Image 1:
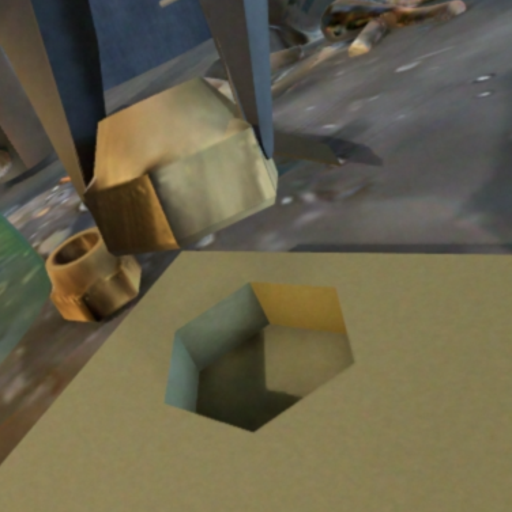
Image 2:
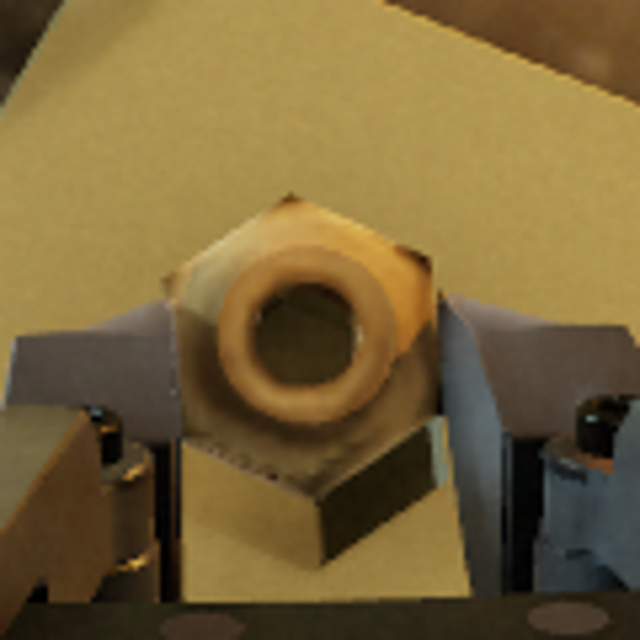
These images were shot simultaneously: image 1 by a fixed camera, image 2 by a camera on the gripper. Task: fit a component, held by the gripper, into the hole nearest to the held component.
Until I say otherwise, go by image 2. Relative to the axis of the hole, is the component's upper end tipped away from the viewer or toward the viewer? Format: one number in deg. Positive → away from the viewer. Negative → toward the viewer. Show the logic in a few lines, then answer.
Leading end at [298, 357]
10 mm back along its center line: [303, 345]
If it were straight, that would be at [302, 318]
The difference has a component of 25.4 px toward the viewer
At about 10.31 px/mm, that's 25.4 / 10.31 = 2.5 mm
Its upper end leans asin(2.5 / 10) = 14° that way, so its leading end points away from the viewer
=> -14

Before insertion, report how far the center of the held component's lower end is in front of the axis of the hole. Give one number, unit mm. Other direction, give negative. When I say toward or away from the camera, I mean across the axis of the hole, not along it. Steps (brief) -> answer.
Image 2: leading end at [298, 357], hole at [298, 416]
Image 1: leading end at [197, 218], hole at [251, 344]
Let g be the gap along the axis, d the offset away from image 2's camera, and s the offset to the right in image 2
s ≈ -0.5 mm
In image 2 it looks 5.6 mm out along the axis: 0.33 g + 0.94 d = 5.6
In image 1 it looks 19.2 mm out along the axis: 0.76 g - 0.57 d + 0.3 s = 19.2
Solving: g = 23.7 mm, d = -2.4 mm
=> 2.4

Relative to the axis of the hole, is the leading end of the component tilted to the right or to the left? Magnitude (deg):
left, 2 degrees
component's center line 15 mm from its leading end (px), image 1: [158, 122]
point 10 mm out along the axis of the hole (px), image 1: [227, 298]
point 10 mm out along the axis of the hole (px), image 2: [301, 383]
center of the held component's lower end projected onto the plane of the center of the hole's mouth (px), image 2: [291, 438]
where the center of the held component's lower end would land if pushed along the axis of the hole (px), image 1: [256, 333]

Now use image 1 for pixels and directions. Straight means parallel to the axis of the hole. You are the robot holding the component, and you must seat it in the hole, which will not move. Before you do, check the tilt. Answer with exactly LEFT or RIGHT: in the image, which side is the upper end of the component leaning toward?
RIGHT

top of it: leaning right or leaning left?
right
